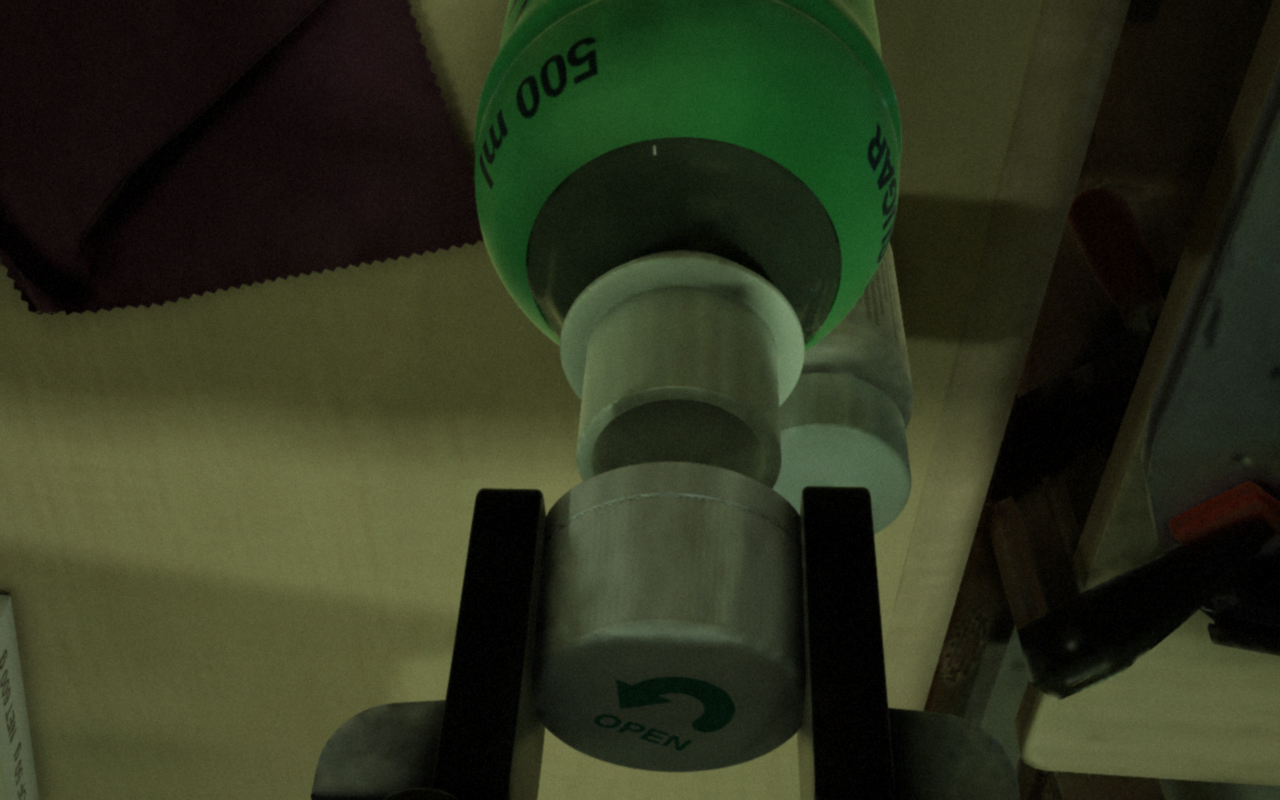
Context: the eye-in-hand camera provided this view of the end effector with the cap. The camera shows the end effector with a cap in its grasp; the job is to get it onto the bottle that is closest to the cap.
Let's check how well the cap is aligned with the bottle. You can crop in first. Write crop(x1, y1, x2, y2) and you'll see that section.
crop(390, 250, 940, 800)
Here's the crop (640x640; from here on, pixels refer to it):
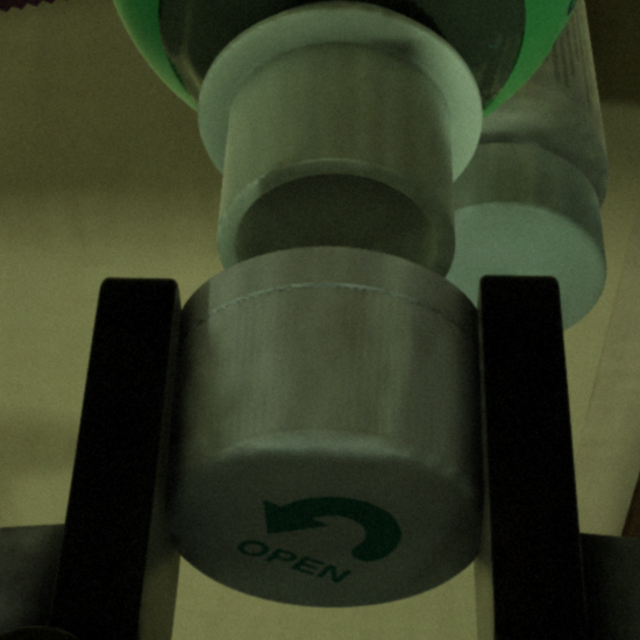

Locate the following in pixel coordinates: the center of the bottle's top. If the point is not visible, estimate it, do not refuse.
(335,248)

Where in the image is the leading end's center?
(330,345)

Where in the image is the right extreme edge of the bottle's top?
(456,252)

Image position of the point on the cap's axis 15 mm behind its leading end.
(327,477)

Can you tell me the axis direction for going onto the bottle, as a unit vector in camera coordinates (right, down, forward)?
[0.04, -0.68, 0.73]

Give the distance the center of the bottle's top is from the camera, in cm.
17.3 cm

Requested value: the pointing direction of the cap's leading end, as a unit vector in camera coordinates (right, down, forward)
[0.04, -0.73, 0.68]

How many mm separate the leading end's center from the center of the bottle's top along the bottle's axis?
15.0 mm

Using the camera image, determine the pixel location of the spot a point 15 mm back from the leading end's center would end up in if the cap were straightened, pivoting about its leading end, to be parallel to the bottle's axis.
(326,470)

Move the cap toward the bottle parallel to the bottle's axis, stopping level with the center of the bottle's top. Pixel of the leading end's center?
(334,236)

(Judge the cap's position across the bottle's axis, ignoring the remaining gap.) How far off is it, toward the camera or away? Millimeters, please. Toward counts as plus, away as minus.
+1.7 mm

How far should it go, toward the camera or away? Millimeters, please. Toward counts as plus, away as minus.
-1.7 mm

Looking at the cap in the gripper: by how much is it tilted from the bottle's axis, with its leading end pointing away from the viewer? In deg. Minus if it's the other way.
-4

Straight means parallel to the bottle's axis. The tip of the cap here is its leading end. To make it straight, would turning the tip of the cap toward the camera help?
No
